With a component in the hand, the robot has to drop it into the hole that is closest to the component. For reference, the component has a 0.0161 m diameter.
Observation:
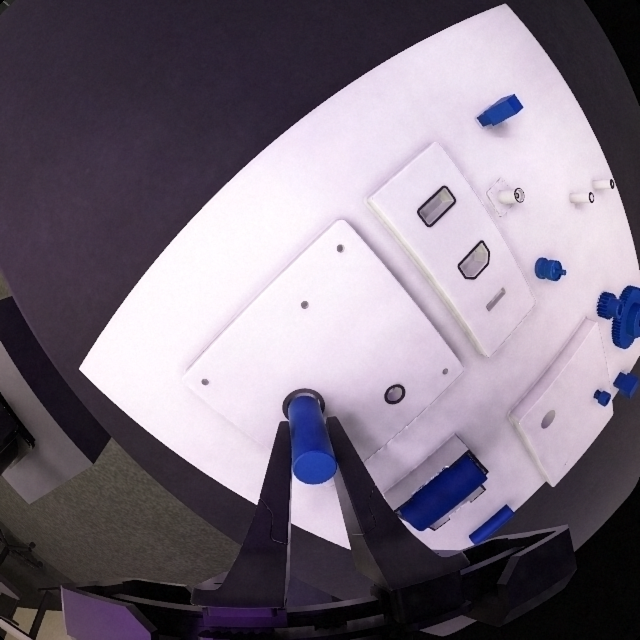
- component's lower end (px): (304, 409)
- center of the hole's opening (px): (303, 407)
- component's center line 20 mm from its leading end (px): (307, 429)
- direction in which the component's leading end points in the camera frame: [-0.13, -0.18, 0.98]
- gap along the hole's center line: 3.1 mm
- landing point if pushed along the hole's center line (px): (303, 406)
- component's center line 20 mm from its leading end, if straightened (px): (309, 432)
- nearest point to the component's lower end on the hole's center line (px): (304, 410)
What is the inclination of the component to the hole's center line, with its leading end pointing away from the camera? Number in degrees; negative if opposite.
5
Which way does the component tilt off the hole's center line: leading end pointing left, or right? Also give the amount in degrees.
1° right
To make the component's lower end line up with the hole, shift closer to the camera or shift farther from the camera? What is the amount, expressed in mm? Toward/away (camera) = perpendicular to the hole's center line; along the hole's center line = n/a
0.5 mm farther
